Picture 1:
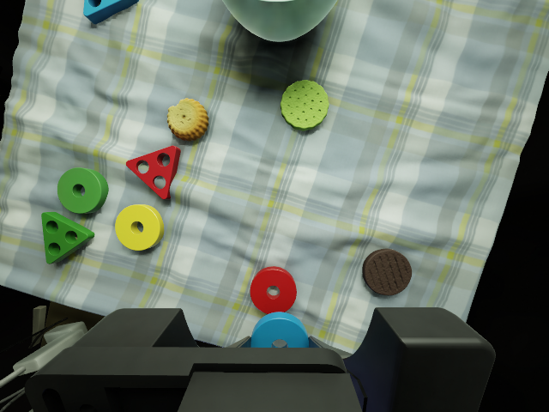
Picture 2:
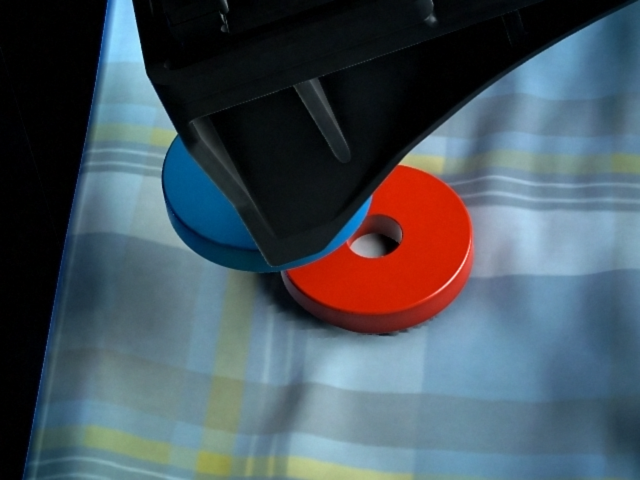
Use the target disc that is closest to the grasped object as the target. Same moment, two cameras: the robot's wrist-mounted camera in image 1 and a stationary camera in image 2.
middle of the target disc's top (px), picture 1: (273, 292)
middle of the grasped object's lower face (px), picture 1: (279, 339)
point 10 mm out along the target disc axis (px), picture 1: (272, 298)
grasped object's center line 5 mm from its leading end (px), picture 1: (279, 344)
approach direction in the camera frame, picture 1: [0.04, -0.04, 1.00]
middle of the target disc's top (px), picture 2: (374, 235)
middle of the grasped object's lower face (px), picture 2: (269, 191)
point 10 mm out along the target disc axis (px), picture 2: (370, 207)
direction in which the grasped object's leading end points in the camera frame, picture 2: [0.08, 0.62, 0.78]
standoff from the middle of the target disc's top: 29.4 mm
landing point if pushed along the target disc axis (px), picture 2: (284, 275)
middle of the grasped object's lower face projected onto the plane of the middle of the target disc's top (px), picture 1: (279, 315)
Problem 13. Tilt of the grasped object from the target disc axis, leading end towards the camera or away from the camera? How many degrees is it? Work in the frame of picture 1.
1 deg away
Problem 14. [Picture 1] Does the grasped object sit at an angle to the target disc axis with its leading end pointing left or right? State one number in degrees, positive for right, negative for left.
-1
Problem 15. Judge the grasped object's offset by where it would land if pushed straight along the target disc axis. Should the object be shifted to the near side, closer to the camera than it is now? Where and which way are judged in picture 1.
Yes
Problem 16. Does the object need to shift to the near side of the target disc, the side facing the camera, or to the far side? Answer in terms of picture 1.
near
